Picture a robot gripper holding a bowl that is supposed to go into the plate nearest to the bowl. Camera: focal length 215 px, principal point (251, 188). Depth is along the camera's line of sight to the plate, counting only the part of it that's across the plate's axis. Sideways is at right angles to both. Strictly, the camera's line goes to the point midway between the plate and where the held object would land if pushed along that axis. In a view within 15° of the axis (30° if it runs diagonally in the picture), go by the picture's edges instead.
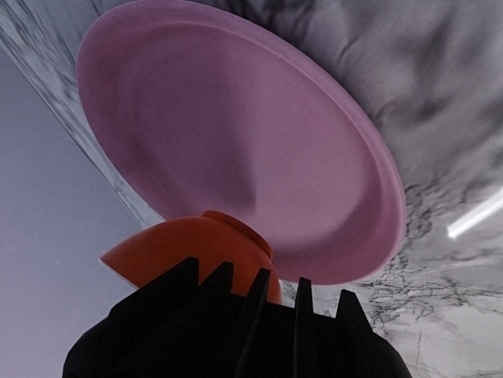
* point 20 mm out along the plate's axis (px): (198, 227)
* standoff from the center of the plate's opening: 3.6 mm
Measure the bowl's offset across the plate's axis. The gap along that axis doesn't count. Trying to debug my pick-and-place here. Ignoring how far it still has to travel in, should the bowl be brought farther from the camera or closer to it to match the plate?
Closer
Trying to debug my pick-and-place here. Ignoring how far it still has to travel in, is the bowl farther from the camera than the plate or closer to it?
Farther
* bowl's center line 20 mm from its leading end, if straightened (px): (221, 261)
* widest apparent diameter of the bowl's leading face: 83 px
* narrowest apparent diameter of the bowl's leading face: 28 px
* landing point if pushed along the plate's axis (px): (238, 233)
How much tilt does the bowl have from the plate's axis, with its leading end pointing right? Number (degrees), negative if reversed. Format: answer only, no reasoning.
1
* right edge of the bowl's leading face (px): (269, 260)
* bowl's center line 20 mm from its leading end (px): (220, 261)
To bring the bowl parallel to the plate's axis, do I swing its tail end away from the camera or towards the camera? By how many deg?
towards, 3°
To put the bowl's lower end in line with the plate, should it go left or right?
left
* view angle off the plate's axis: 63°
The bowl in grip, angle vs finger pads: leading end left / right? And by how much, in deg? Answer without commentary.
right, 17°
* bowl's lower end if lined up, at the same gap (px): (213, 206)
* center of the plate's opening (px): (216, 202)
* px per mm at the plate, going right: 1.5
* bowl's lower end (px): (235, 237)
